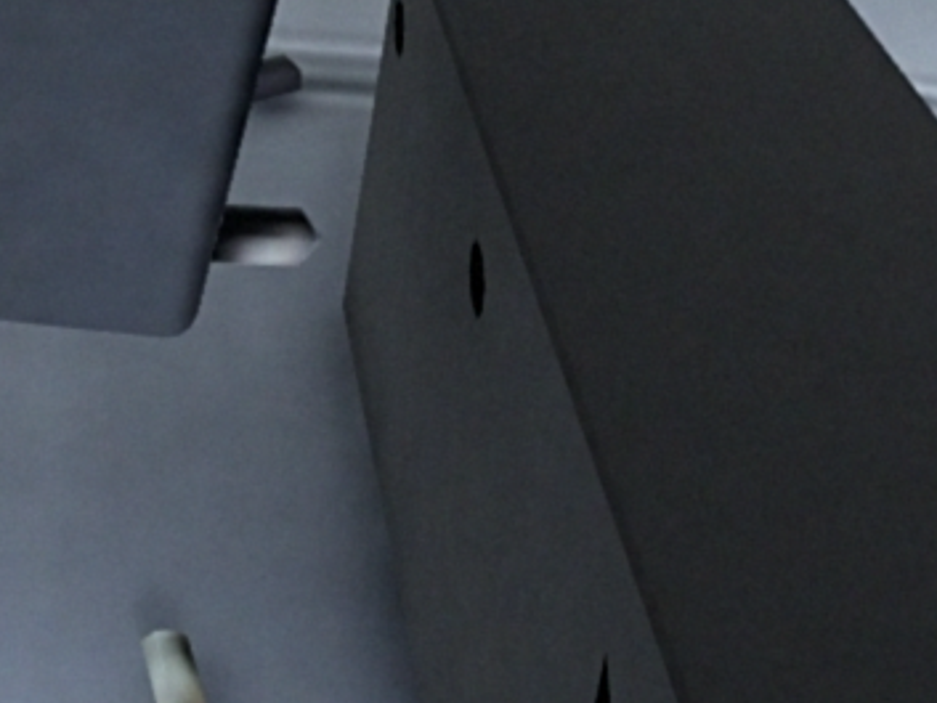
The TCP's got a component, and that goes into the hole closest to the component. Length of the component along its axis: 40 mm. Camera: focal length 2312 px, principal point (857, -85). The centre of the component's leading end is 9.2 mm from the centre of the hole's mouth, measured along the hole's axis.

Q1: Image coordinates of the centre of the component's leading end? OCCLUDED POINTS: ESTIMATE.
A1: (323, 239)
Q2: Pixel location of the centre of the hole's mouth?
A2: (476, 278)
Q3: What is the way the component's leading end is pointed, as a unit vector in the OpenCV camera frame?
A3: [0.93, 0.13, 0.35]
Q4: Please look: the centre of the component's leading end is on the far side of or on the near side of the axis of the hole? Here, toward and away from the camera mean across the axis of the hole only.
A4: far side
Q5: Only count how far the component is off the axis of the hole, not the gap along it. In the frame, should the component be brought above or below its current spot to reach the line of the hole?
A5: Below
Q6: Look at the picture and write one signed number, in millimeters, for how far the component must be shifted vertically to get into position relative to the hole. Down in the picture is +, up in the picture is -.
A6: +2.1 mm
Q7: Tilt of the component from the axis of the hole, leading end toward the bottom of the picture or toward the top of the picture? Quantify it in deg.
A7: down, 2°
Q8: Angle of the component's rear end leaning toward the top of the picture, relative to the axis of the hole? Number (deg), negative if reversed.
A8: 2
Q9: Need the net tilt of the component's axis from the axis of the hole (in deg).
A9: 2°
